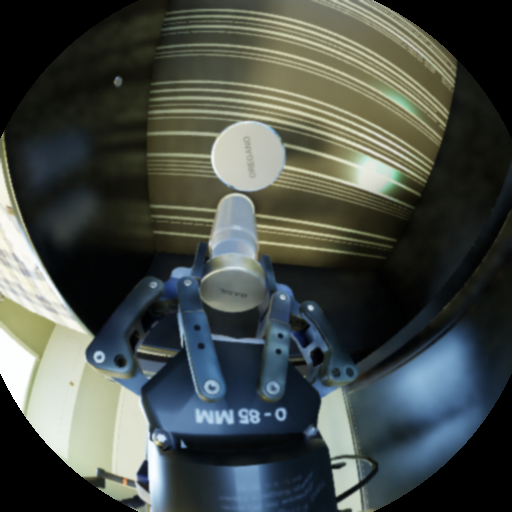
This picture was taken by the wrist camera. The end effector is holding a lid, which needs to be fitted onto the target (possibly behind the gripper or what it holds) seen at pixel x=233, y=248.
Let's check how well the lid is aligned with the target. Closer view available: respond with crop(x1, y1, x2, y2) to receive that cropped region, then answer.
crop(150, 190, 290, 330)
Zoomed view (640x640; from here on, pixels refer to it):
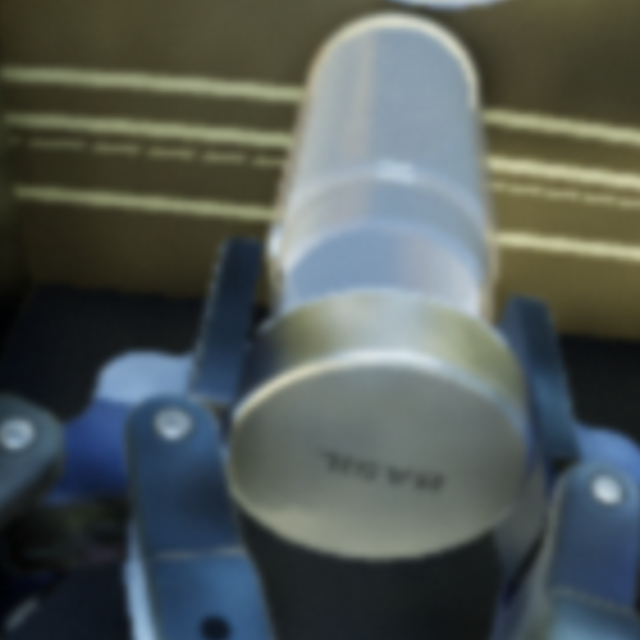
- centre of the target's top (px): [382, 268]
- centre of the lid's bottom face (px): [378, 403]
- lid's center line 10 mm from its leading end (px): [377, 453]
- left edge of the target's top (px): [268, 263]
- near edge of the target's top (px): [388, 170]
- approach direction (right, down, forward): [-0.06, -0.64, 0.77]
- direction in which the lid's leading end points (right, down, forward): [-0.07, -0.63, 0.77]
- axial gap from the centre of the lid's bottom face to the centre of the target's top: 37.1 mm
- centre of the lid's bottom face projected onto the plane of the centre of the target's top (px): [384, 255]
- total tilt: 1.0°
